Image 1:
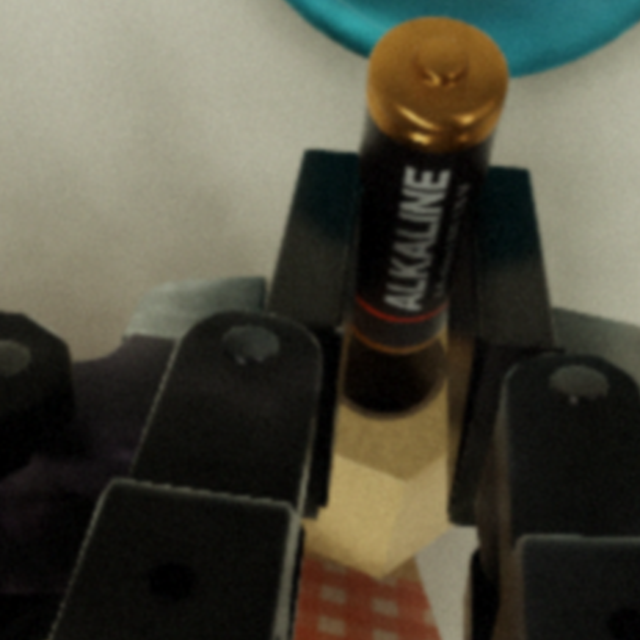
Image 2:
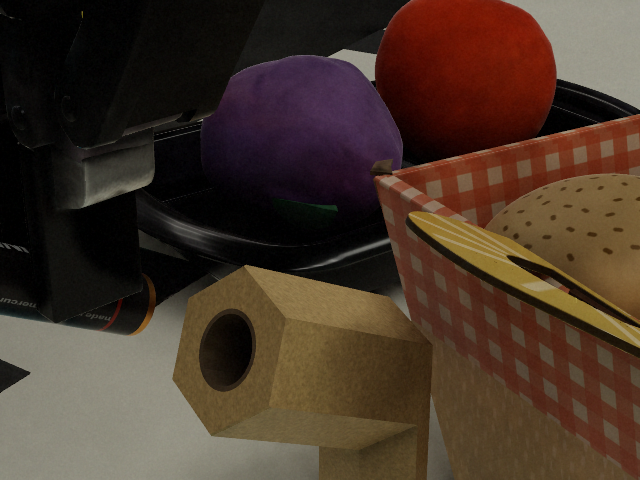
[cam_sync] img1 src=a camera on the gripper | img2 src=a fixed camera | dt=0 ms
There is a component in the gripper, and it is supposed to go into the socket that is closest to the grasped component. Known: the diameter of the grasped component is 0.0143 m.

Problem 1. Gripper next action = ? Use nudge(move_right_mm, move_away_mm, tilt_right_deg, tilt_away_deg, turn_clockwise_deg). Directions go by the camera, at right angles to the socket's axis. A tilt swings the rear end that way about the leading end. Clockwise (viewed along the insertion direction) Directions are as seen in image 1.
nudge(-0.2, 7.0, 0, 0, 0)

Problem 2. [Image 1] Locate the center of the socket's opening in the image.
x=385, y=363

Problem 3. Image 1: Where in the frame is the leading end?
x=396, y=308

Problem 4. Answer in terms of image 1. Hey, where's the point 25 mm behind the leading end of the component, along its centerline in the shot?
x=415, y=202

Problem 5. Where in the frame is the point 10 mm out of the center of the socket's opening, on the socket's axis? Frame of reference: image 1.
x=390, y=334

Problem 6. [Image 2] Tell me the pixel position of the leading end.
x=137, y=304

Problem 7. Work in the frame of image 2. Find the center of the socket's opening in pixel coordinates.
x=226, y=349

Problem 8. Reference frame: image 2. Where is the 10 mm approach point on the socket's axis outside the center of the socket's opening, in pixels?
x=195, y=344

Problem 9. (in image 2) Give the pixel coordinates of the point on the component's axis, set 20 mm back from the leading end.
x=61, y=290

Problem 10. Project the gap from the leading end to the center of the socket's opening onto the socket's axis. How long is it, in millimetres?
30.1 mm

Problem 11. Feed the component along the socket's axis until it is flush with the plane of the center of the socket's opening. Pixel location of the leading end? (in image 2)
x=237, y=322

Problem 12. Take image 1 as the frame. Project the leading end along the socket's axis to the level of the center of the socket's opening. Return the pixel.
x=380, y=403
